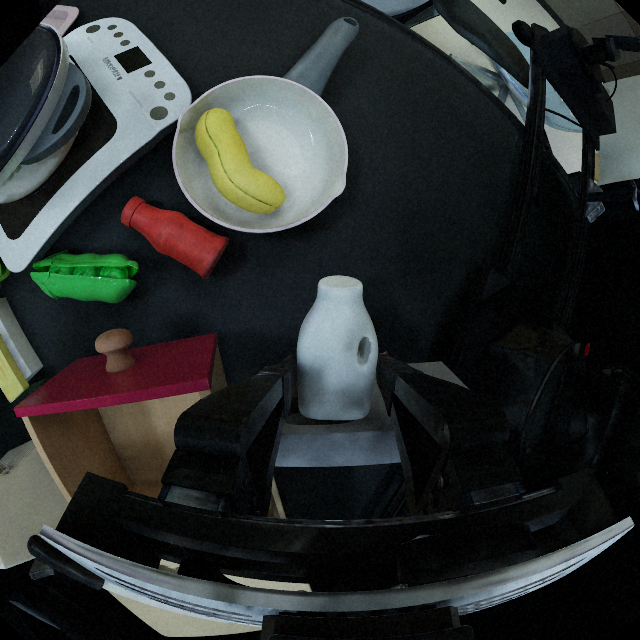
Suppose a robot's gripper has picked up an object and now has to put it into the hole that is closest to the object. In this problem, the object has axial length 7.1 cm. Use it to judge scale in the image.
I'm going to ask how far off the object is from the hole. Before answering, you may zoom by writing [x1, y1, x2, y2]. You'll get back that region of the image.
[190, 220, 450, 480]
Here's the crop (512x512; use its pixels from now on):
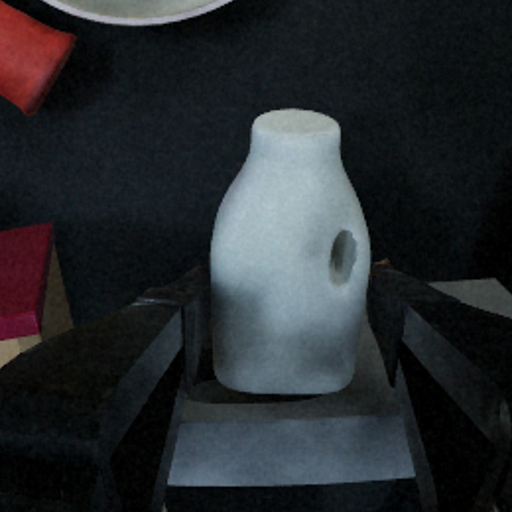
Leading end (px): (283,359)
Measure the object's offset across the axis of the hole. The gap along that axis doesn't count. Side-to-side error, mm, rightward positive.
9 mm
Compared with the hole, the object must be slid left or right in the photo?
Left
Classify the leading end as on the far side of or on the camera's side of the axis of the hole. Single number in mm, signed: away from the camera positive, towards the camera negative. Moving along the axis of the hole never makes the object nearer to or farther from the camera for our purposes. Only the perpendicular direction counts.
-1
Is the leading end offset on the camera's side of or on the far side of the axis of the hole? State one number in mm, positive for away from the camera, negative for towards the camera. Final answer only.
-1
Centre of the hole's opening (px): (253,372)
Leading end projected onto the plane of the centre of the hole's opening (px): (284,373)
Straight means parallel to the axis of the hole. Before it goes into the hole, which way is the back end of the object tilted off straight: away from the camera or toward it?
The back end is tilted 15° toward the camera.
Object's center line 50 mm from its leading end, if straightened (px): (277,187)
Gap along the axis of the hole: 5 mm
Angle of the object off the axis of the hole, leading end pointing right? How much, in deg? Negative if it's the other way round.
-3
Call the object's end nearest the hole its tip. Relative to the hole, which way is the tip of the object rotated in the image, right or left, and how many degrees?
Left, 3 degrees
